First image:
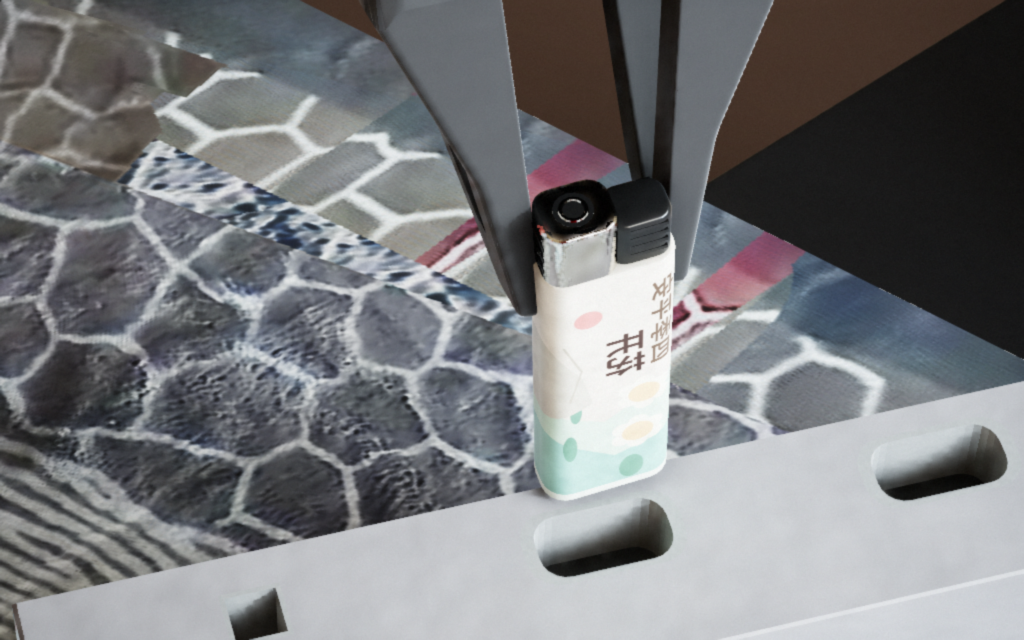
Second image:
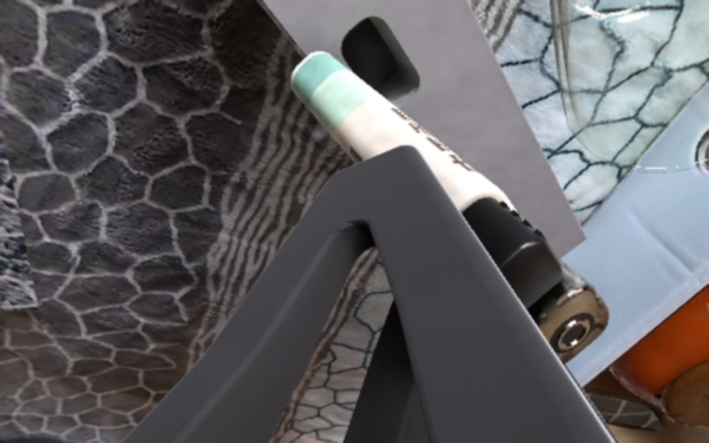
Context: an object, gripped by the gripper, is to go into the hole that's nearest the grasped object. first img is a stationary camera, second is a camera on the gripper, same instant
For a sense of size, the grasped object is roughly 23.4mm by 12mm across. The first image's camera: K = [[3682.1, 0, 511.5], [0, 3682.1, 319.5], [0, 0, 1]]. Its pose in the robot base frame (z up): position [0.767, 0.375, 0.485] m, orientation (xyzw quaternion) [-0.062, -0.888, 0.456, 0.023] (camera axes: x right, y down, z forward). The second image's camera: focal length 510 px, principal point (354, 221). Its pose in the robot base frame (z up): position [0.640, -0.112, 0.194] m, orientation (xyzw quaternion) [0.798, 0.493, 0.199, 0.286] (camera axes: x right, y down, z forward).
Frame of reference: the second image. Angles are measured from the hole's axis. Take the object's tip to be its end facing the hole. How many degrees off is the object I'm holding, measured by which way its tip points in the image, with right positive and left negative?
-4°
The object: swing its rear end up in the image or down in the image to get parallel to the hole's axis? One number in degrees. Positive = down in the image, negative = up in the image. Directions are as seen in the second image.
-1
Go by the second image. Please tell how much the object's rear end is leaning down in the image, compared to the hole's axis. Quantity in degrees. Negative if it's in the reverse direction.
1
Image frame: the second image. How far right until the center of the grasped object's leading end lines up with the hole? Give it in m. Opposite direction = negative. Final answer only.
0.0136
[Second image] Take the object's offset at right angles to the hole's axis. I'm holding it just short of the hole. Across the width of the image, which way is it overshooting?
To the left.
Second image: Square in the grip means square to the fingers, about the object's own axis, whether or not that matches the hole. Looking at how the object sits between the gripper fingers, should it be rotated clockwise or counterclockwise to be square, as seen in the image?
Clockwise
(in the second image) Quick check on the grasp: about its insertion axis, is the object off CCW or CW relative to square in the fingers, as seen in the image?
CCW
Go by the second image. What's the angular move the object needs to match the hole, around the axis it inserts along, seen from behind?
3 degrees clockwise
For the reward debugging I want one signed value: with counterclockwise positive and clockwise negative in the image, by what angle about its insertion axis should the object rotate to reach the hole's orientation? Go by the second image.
-3°
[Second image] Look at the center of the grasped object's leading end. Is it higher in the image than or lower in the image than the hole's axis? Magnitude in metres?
lower, 0.0054 m
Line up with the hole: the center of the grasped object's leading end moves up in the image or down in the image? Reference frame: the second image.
up
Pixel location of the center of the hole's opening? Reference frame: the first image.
(603, 537)
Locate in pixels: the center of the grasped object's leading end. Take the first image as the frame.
(600, 463)
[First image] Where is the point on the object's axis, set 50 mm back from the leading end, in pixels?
(602, 307)
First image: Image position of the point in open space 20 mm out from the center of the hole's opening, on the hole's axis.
(608, 473)
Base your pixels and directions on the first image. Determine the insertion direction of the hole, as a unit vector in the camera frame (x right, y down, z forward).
[-0.02, 0.60, 0.80]
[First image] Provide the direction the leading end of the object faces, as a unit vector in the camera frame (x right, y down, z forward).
[0.01, 0.55, 0.83]
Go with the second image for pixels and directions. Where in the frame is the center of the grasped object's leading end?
(331, 95)
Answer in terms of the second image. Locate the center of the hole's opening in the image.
(382, 66)
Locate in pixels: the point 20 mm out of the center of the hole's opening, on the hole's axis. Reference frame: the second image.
(415, 91)
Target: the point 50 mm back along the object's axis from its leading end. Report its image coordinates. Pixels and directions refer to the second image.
(432, 194)
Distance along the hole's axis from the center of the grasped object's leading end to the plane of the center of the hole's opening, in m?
0.0019 m
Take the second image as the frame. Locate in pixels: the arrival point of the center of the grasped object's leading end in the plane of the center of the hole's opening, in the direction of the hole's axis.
(329, 93)
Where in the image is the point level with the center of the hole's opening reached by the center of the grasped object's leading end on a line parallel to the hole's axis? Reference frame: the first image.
(599, 469)
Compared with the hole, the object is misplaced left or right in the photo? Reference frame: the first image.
Left
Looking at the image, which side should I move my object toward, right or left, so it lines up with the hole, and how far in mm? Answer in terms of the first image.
Right, 1.6 mm
